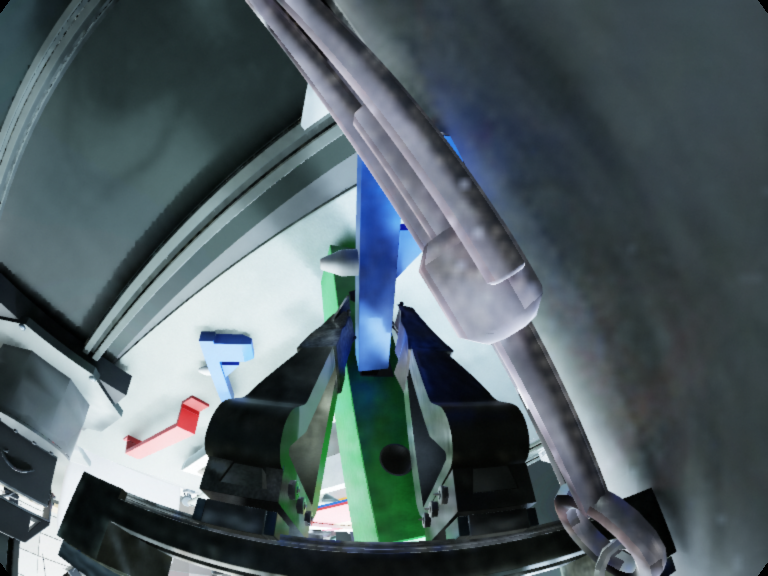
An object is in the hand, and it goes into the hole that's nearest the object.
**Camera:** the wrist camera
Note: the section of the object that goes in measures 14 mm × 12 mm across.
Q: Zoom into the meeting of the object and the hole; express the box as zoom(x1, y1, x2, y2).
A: zoom(330, 270, 470, 410)
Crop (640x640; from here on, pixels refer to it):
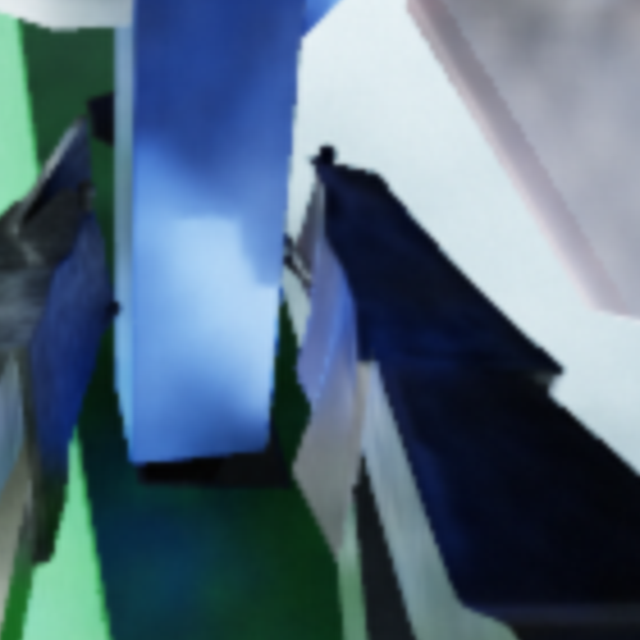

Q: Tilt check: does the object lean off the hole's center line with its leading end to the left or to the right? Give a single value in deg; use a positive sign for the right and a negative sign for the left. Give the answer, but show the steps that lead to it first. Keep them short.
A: Leading end at [190, 417]
30 mm back along its center line: [199, 190]
If it were straight, that would be at [280, 216]
The difference has a component of 84.7 px to the left
At about 10.91 px/mm, that's 84.7 / 10.91 = 7.8 mm
Its rear end leans asin(7.8 / 30) = 15° that way, so its leading end points to the right
So: 15

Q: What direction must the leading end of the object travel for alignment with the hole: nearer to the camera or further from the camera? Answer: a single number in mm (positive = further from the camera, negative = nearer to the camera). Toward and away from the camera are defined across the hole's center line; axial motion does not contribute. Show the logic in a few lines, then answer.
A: Leading end at [190, 417], hole at [204, 431]
Gap along the axis ≈ 4.8 mm
Pushed straight in, it lands at [177, 444]
Its miss has a component of 22.5 px nearer to the camera
Scale that way ≈ 6.93 px/mm
Offset = 22.5 / 6.93 = 3.2 mm
So: 3.2

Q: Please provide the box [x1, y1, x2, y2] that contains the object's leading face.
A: [116, 371, 267, 465]

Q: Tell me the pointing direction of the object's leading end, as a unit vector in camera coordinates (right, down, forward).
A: [-0.05, 0.84, 0.55]

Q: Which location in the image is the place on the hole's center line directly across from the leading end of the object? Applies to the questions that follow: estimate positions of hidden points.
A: [216, 404]
